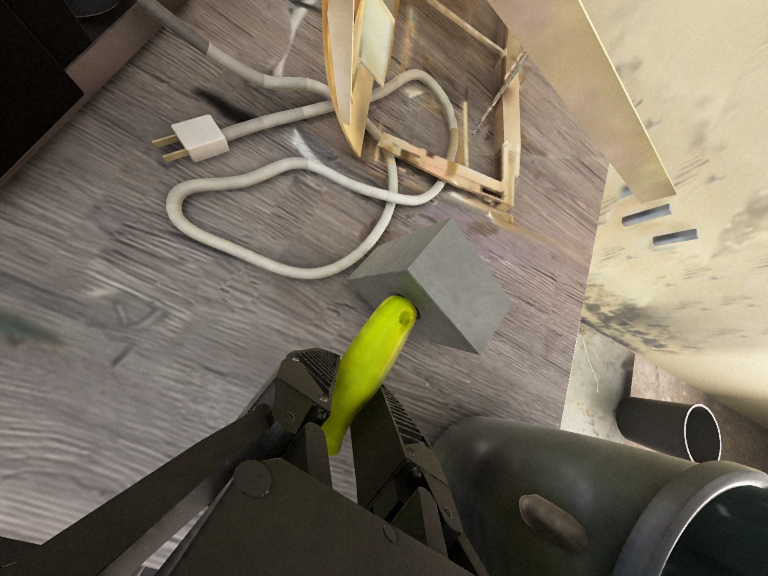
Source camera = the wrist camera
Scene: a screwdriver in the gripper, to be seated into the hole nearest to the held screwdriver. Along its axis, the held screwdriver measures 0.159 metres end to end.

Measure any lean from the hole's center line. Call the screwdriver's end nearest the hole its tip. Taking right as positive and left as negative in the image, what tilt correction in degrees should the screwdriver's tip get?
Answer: 6°
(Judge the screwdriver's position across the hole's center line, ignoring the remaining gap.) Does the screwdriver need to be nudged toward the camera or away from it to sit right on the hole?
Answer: Away from it
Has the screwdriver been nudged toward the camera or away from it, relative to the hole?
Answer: Toward it
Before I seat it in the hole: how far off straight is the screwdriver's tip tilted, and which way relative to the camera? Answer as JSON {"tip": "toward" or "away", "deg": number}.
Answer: {"tip": "toward", "deg": 2}
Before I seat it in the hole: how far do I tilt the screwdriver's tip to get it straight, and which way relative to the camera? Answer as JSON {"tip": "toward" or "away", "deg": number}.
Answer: {"tip": "away", "deg": 2}
